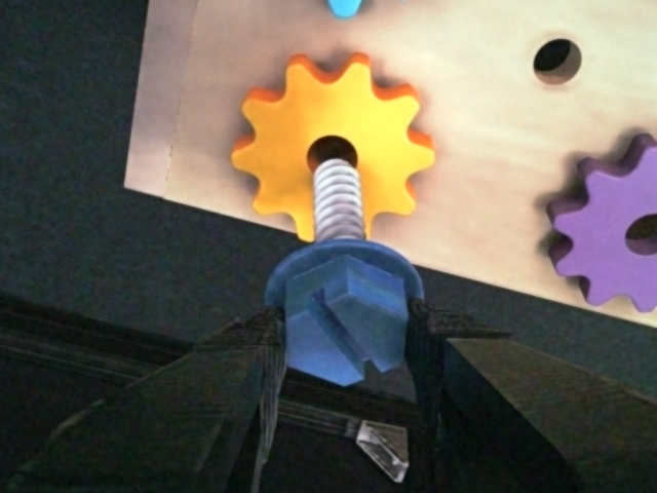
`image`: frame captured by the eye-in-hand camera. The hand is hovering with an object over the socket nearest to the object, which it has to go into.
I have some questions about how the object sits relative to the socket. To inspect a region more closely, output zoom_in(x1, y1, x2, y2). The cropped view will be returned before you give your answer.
zoom_in(220, 100, 420, 300)
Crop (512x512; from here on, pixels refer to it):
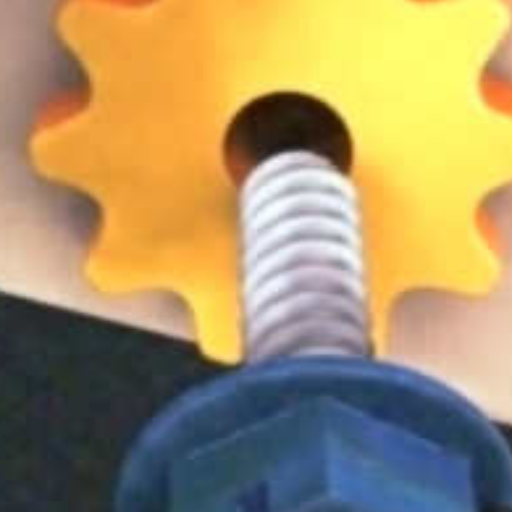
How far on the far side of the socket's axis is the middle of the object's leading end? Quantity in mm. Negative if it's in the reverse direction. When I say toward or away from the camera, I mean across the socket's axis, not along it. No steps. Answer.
4
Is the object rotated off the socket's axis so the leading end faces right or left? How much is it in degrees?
Left, 5°
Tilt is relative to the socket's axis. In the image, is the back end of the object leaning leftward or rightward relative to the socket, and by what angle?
Rightward, 5°
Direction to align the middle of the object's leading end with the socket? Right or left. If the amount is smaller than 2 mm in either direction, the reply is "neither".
neither
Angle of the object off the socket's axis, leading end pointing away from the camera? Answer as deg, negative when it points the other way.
-8
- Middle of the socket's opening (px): (287,152)
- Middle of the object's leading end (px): (292,194)
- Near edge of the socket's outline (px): (293,92)
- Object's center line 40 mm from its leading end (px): (306,457)
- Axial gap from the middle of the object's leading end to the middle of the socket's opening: 1 mm
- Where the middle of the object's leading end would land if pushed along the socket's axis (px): (292,189)
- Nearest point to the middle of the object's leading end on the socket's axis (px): (287,158)
